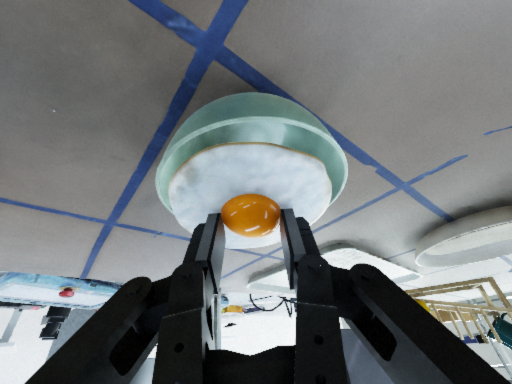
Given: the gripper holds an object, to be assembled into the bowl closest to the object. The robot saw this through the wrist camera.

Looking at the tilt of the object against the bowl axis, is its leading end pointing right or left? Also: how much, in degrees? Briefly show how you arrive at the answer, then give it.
Leading end at (252, 203)
10 mm back along its center line: (252, 217)
If it were straight, that would be at (253, 218)
The difference has a component of 0.4 px left
At about 1.75 px/mm, that's 0.4 / 1.75 = 0.2 mm
Its back end leans asin(0.2 / 10) = 1° that way, so its leading end points right
Final answer: 1 degree right

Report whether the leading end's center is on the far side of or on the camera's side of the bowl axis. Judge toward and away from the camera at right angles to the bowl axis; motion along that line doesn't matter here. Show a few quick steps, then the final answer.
Leading end at (252, 203), bowl at (253, 194)
Gap along the axis ≈ 11.1 mm
Pushed straight in, it lands at (250, 189)
Its miss has a component of 5.9 px towards the camera
Scale that way ≈ 0.91 px/mm
Offset = 5.9 / 0.91 = 6.5 mm
Final answer: camera's side

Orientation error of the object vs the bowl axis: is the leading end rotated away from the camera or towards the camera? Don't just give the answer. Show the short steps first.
If it were straight, the object would be seen about 57° from end-on
It's seen about 51° from end-on
Its back end leans 57 - 51 = 6° towards the camera, so its leading end points away from the camera
Final answer: away

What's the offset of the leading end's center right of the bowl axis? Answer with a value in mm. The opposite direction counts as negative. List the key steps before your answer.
Leading end at (252, 203), bowl at (253, 194)
Gap along the axis ≈ 11.1 mm
Pushed straight in, it lands at (250, 189)
Its miss has a component of 2.4 px left
Scale that way ≈ 1.56 px/mm
Offset = 2.4 / 1.56 = 1.5 mm
Final answer: -1.5
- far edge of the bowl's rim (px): (257, 233)
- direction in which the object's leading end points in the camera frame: [-0.05, -0.74, 0.67]
